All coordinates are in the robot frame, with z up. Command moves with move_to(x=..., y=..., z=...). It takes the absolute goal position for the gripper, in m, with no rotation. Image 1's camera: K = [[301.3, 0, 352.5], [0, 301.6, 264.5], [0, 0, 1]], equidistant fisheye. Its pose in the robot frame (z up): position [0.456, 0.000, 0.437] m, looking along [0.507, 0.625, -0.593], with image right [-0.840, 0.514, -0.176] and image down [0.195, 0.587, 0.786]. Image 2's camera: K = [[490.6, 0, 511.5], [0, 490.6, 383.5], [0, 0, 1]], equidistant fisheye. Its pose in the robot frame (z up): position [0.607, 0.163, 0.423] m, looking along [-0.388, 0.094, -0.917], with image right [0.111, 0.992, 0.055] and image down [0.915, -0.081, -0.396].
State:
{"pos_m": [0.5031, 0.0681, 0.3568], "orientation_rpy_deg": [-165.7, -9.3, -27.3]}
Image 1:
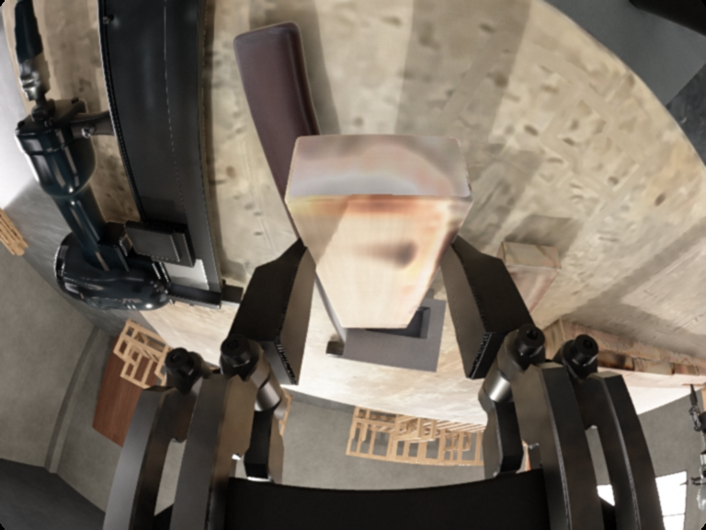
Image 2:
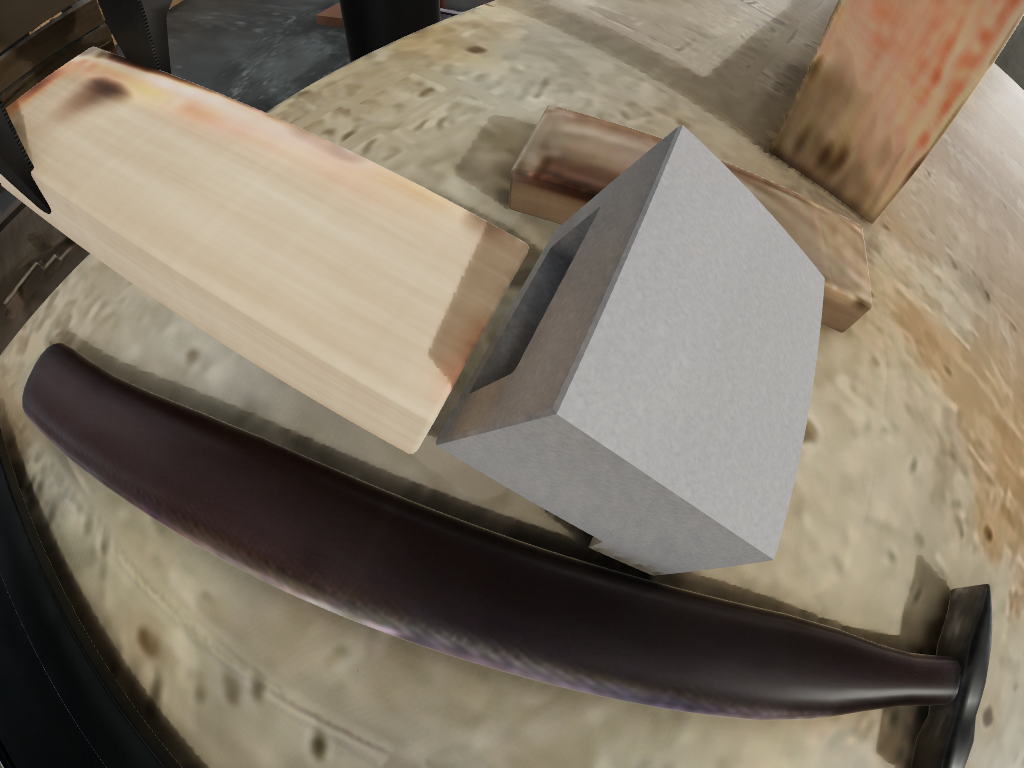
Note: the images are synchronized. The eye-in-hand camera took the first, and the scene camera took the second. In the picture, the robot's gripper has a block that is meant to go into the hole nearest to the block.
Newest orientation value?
[-165.7, -9.3, -27.3]

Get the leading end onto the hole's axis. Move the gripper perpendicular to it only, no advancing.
move_to(x=0.4879, y=0.0784, z=0.3585)
